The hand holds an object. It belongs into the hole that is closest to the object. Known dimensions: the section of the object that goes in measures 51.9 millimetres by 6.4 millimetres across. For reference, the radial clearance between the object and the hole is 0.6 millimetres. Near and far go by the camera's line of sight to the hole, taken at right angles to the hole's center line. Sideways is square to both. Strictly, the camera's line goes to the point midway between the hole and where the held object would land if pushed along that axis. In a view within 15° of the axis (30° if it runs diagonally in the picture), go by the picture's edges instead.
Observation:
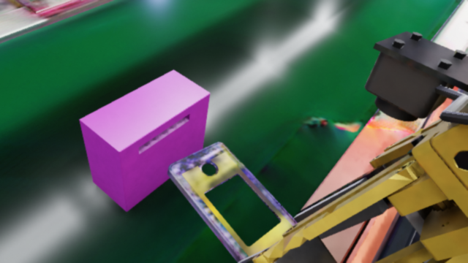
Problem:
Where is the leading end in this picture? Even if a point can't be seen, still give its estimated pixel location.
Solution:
(194, 154)

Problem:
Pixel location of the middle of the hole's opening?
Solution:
(165, 133)

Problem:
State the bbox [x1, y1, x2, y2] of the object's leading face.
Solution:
[165, 140, 219, 170]

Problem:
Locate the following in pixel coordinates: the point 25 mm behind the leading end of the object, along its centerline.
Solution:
(215, 178)

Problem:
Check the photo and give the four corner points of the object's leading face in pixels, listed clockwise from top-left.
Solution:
(167, 164), (219, 140), (217, 145), (165, 170)

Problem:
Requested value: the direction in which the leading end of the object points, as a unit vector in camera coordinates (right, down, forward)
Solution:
[-0.64, -0.66, 0.38]

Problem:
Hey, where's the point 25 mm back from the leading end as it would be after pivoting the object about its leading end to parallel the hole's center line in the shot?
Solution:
(220, 173)

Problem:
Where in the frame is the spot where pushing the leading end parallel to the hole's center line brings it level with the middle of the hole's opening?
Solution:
(165, 133)

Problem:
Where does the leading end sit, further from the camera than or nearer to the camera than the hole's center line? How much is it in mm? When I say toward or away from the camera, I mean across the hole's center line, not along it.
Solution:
0.1 mm nearer

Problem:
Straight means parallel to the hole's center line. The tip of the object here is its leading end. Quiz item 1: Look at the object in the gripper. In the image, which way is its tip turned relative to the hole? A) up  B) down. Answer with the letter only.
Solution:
A

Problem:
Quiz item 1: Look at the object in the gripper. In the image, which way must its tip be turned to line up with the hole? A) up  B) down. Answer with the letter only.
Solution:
B

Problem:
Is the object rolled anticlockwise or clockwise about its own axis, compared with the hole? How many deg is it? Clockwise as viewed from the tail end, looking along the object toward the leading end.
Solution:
5° clockwise

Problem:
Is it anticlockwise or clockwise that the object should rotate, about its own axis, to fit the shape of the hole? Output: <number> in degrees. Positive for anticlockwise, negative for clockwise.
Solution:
5

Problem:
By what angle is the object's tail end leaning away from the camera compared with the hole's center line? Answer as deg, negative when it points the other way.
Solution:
-1
